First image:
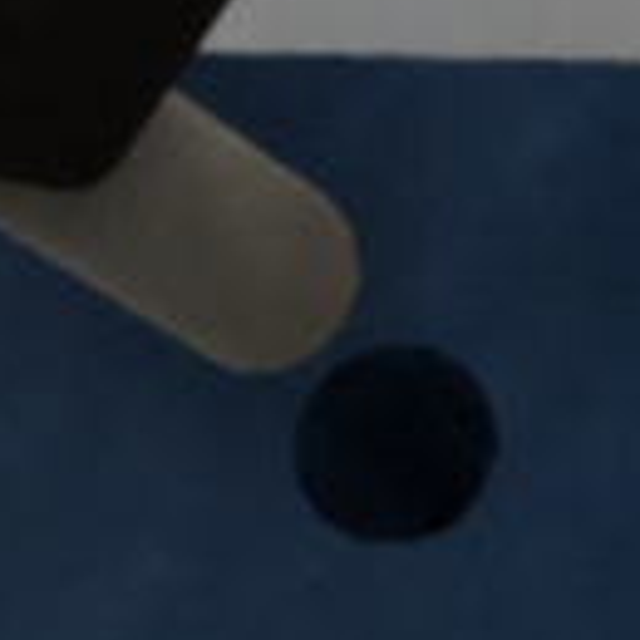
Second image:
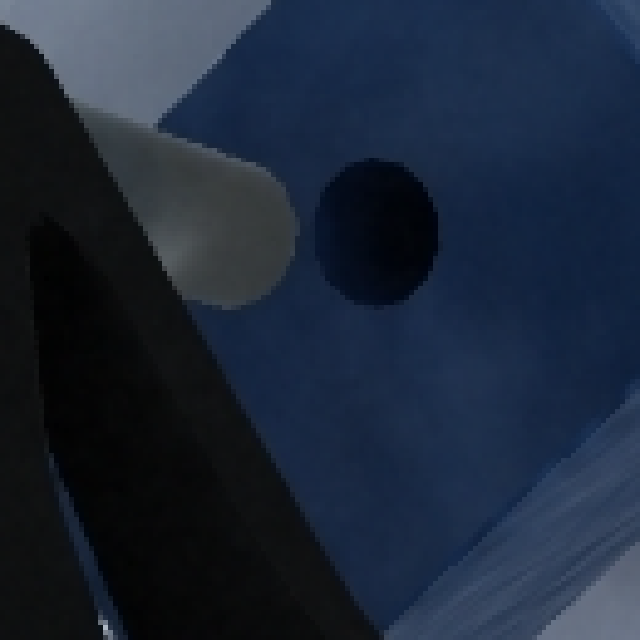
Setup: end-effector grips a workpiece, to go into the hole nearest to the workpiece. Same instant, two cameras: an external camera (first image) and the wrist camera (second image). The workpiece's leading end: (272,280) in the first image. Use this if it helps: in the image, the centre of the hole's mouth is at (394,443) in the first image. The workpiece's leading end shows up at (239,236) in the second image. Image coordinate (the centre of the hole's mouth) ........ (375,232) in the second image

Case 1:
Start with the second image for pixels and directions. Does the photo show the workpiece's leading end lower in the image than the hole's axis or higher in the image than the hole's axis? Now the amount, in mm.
0 mm
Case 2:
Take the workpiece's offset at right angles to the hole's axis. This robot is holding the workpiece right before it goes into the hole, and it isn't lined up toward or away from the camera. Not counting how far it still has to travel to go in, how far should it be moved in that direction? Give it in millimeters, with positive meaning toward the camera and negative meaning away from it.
-1 mm
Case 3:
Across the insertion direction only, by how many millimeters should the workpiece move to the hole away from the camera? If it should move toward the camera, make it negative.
+1 mm
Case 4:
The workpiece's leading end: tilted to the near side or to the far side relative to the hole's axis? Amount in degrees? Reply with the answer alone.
2° to the far side
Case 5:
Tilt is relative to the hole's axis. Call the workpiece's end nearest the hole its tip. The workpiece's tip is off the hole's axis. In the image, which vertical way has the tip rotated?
Down
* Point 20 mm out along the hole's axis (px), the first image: (294,311)
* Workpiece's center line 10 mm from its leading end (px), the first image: (190,226)
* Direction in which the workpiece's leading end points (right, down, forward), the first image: [0.33, 0.25, 0.91]
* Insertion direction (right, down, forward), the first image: [0.20, 0.33, 0.92]
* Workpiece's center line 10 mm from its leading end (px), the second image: (160,212)
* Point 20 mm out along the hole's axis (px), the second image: (226,232)
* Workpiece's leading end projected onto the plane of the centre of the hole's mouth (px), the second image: (393,236)
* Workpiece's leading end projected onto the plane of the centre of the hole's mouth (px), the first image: (378,419)
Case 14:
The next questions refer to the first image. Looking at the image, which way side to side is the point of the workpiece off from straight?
Right
